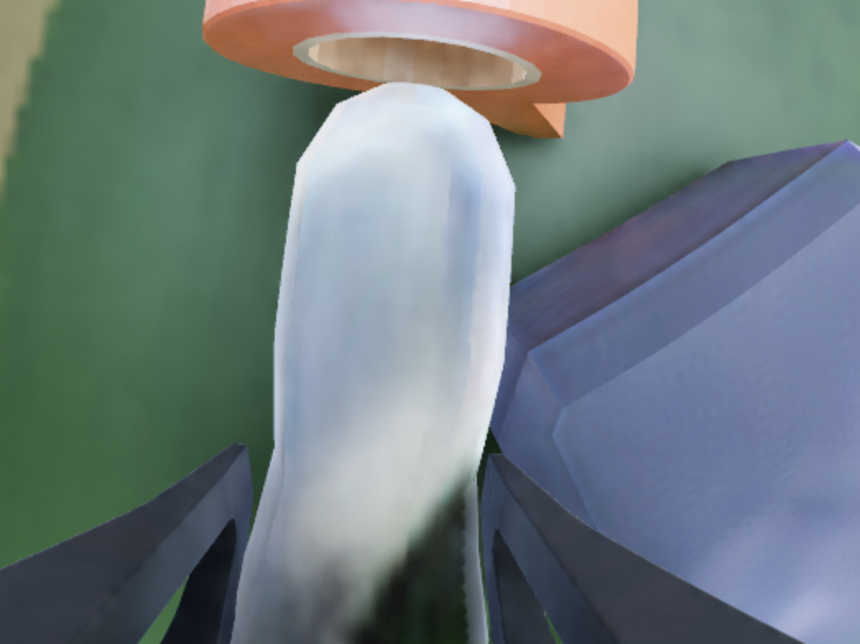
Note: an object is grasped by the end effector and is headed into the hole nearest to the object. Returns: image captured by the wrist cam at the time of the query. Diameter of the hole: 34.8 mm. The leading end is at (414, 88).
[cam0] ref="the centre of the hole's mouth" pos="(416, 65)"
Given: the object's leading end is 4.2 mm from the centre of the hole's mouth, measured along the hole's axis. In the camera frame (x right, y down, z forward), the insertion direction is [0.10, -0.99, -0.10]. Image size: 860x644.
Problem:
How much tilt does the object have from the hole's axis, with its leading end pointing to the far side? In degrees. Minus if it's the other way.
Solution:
-1
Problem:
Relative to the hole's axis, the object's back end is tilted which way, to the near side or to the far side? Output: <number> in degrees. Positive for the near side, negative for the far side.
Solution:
-1
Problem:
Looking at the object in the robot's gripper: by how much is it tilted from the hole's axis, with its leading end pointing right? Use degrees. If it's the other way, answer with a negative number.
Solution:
0
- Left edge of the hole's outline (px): (308, 56)
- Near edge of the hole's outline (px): (419, 38)
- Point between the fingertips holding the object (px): (366, 476)
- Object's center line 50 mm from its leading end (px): (382, 395)
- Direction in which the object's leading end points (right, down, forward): [0.11, -0.99, -0.12]
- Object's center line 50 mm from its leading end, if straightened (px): (382, 397)
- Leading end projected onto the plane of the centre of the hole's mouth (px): (417, 62)
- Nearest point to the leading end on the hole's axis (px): (413, 90)
